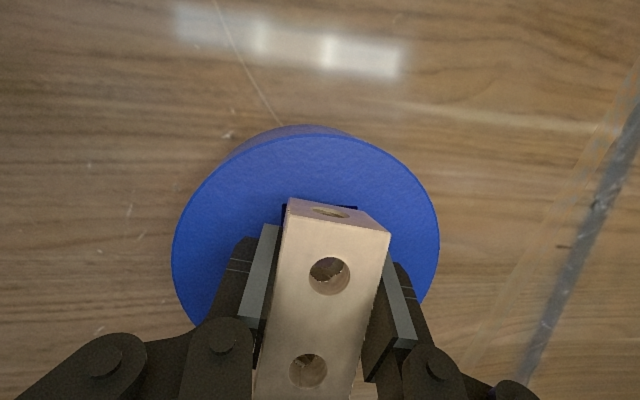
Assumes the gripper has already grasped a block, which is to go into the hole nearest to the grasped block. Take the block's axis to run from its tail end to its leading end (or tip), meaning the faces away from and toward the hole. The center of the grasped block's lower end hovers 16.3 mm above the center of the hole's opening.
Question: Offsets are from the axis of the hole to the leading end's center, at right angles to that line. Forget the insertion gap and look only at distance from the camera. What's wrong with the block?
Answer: Too close to the camera.

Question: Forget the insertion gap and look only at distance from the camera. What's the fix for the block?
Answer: Move it away from the camera.

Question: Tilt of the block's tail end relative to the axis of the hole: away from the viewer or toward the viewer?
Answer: toward

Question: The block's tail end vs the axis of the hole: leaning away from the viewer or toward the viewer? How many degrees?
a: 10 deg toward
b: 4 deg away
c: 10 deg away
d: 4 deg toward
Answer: a

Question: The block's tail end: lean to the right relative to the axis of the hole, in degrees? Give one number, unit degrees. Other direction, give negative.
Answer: -1

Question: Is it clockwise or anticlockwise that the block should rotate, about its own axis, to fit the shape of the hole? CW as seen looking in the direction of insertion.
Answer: anticlockwise

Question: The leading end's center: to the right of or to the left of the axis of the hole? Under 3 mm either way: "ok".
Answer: ok

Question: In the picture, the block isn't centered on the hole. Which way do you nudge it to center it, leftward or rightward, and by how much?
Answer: Rightward, 2.1 mm

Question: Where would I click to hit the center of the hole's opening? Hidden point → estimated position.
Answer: [314, 270]

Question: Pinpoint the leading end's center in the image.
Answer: [311, 279]

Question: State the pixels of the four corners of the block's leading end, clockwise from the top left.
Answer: [288, 196], [364, 211], [331, 352], [259, 344]

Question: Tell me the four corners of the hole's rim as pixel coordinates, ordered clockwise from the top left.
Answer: [281, 203], [358, 205], [341, 324], [275, 327]

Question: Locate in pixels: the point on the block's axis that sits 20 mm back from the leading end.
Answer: [315, 306]

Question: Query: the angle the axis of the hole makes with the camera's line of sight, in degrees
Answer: 34

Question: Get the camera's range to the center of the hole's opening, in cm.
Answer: 13.2 cm

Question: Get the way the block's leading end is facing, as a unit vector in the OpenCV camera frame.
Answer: [-0.10, -0.17, 0.98]

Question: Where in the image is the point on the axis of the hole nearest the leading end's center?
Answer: [319, 293]

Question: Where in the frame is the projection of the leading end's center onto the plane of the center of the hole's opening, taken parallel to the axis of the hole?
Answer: [306, 257]
